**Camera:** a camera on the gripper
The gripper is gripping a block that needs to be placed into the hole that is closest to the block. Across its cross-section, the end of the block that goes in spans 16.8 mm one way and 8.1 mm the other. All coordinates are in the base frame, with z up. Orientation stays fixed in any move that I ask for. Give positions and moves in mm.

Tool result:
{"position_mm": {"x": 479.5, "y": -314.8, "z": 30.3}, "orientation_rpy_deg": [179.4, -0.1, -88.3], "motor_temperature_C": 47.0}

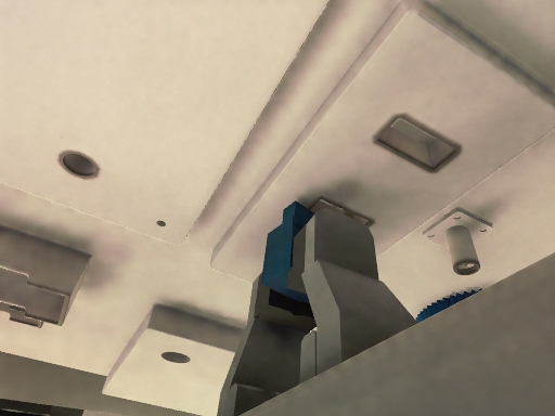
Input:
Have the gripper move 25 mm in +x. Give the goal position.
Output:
{"x": 504.5, "y": -314.8, "z": 30.3}
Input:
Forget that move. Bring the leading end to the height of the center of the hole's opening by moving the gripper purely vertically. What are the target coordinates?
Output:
{"x": 479.5, "y": -314.8, "z": 26.7}
